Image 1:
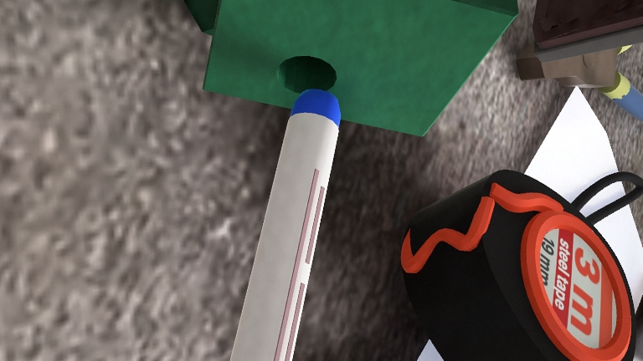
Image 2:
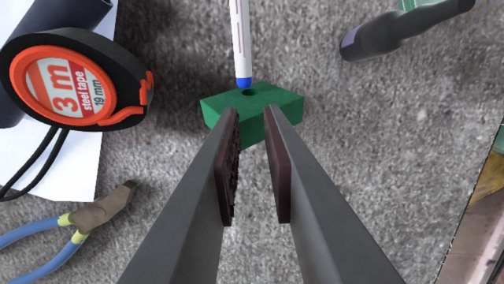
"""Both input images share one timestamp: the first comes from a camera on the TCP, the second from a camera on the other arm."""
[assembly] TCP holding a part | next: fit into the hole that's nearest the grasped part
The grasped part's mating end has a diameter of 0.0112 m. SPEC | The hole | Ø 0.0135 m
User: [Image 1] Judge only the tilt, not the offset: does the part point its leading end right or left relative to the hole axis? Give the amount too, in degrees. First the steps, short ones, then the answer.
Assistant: Leading end at (320, 93)
50 mm back along its center line: (272, 308)
If it were straight, that would be at (304, 305)
The difference has a component of 31.9 px left
At about 5.23 px/mm, that's 31.9 / 5.23 = 6.1 mm
Its back end leans asin(6.1 / 50) = 7° that way, so its leading end points right
Answer: 7° right
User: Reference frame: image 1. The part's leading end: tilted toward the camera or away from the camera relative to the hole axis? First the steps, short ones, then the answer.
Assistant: If it were straight, the part would be seen about 53° from end-on
It's seen about 59° from end-on
Its back end leans 59 - 53 = 6° away from the camera, so its leading end points toward the camera
Answer: Toward
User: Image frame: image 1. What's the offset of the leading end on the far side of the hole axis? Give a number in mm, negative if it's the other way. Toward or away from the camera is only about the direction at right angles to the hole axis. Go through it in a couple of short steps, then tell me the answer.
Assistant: Image 1: leading end at (320, 93), hole at (306, 75)
Image 2: leading end at (244, 89), hole at (250, 92)
Let g be the gap along the axis, d the offset away from image 1's camera, and s the offset to the right in image 1
s ≈ 3.5 mm
In image 1 it looks 3.6 mm out along the axis: 0.78 g + 0.63 d - 0.01 s = 3.6
In image 2 it looks -4.0 mm across the axis (right is positive): -0.71 d - 0.7 s = -4.0
Solving: g = 2.9 mm, d = 2.2 mm
Answer: 2.2
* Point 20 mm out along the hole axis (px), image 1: (299, 150)
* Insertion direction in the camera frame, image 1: [0.06, -0.87, 0.50]
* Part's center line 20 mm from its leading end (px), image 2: (242, 59)
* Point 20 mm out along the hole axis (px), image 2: (248, 63)
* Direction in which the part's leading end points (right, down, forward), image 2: [0.05, 0.89, 0.46]
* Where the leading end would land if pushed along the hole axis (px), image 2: (245, 93)
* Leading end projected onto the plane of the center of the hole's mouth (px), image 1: (321, 83)
